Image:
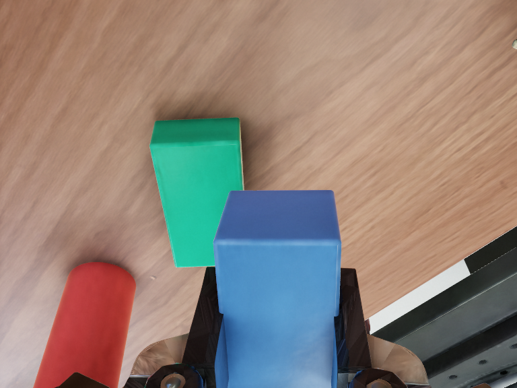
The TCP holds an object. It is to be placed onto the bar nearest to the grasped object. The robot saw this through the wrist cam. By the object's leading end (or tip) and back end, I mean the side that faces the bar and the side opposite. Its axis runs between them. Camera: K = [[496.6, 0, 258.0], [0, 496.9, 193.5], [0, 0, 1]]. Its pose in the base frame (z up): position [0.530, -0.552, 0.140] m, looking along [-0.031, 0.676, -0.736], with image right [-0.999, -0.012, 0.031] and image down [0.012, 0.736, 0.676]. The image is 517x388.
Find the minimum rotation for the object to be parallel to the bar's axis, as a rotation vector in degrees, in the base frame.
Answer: [-17, -6, 0]
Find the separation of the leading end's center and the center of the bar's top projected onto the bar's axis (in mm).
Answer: 31.9
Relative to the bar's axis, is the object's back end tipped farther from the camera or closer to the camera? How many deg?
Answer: 17 deg closer
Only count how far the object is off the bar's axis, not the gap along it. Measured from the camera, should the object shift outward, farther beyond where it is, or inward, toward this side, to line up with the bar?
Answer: Outward
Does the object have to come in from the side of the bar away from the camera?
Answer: No
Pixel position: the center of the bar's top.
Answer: [203, 212]
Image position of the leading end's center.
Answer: [282, 278]
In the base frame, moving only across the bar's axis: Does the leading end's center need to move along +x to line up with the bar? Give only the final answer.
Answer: yes
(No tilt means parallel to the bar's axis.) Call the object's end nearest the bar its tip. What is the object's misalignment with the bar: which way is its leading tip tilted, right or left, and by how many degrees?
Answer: Right, 6 degrees
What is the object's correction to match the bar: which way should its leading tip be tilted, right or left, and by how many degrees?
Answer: Left, 6 degrees
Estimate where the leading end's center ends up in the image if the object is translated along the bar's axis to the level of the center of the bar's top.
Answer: [276, 205]
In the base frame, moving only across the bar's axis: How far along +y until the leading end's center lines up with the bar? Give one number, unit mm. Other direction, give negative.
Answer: 3.0
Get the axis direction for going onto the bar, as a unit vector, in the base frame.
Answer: [0.00, 0.00, -1.00]
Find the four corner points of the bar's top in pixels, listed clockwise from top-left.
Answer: [147, 144], [240, 141], [248, 266], [174, 269]
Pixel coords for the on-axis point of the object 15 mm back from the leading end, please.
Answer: [281, 310]
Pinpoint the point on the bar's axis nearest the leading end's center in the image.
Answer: [198, 286]
